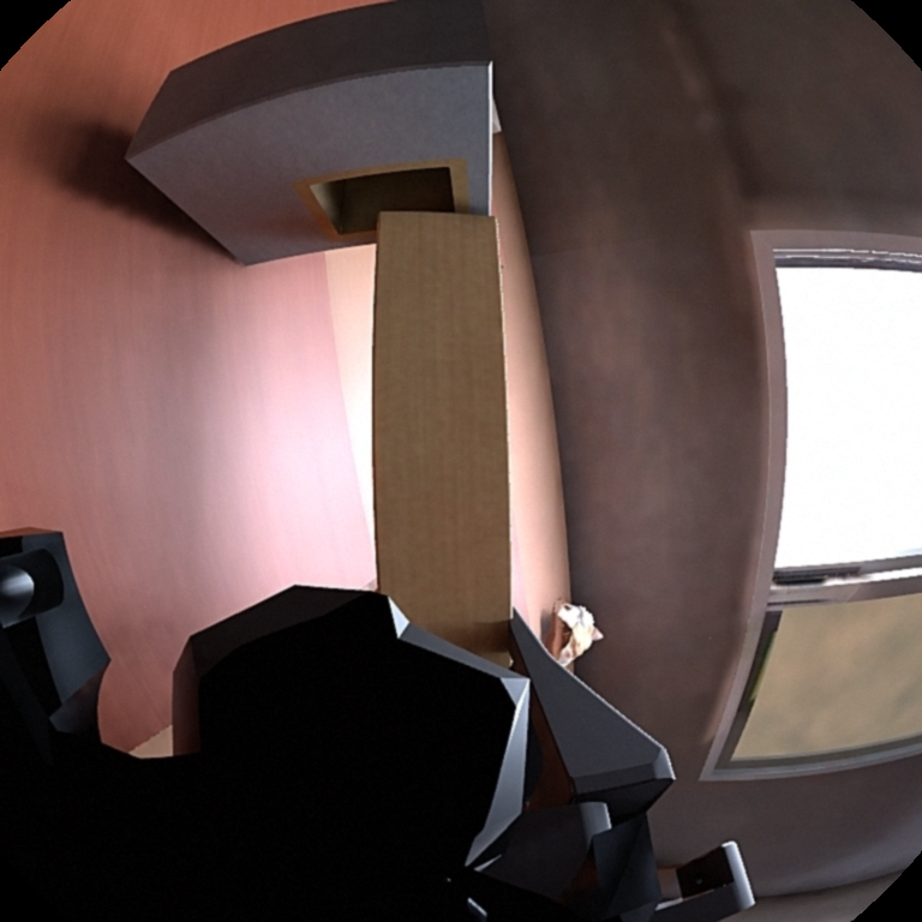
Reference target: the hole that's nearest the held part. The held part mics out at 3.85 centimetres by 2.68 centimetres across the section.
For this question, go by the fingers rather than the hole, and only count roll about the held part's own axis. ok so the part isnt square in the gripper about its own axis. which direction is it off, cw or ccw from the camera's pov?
cw

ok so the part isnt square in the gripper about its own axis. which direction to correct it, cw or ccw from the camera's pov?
ccw

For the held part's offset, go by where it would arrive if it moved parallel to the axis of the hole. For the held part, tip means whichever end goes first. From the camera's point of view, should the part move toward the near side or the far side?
Toward the near side.

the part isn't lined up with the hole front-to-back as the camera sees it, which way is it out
back, away from the camera

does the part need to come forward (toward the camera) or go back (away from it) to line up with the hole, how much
forward, 16 mm

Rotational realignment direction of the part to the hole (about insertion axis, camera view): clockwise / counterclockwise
counterclockwise

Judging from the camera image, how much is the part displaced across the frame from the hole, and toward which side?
16 mm toward the right
